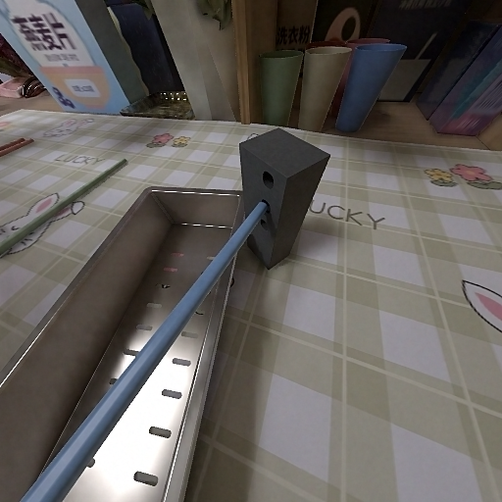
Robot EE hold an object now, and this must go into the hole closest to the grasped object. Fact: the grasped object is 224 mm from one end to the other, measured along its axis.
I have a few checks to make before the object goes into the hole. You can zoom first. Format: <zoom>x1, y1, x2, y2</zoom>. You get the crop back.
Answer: <zoom>200, 170, 300, 270</zoom>
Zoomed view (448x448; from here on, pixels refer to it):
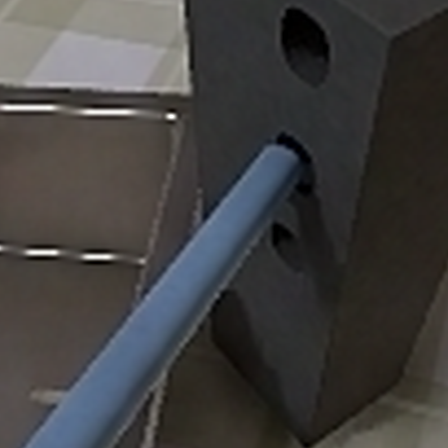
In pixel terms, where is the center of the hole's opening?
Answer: (294, 164)
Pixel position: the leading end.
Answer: (285, 160)
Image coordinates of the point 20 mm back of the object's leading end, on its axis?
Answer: (194, 281)
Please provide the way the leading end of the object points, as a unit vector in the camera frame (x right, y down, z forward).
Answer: [0.50, -0.75, 0.44]
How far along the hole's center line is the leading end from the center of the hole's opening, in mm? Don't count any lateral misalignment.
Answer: 1.6 mm
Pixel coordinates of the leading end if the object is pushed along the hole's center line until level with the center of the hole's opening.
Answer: (296, 153)
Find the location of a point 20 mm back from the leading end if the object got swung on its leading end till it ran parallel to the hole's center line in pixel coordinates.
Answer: (138, 244)
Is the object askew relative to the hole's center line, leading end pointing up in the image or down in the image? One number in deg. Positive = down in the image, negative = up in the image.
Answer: -17
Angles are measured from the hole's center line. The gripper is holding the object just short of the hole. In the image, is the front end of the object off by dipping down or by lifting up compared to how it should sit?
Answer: up
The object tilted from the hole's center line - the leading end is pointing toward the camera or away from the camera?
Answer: Away
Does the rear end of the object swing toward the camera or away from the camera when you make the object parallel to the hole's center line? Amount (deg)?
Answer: Away, 16 degrees
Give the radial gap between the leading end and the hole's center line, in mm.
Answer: 1.8 mm
